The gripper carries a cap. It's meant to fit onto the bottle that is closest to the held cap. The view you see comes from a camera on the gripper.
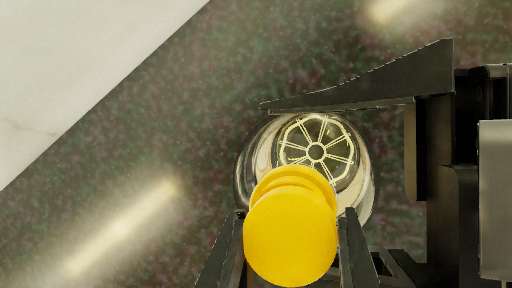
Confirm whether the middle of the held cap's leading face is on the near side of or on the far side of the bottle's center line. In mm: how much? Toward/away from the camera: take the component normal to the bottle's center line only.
far side, 3 mm

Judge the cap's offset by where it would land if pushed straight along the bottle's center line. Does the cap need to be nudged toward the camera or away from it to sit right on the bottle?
Toward it

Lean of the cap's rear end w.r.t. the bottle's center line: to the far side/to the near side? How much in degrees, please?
near side, 1°

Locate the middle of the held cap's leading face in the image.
(291, 230)

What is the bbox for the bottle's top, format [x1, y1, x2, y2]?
[251, 181, 327, 256]

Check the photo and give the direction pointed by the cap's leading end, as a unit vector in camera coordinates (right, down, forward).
[0.18, -0.04, 0.98]

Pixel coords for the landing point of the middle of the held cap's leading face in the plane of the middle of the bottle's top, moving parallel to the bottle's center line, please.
(292, 228)
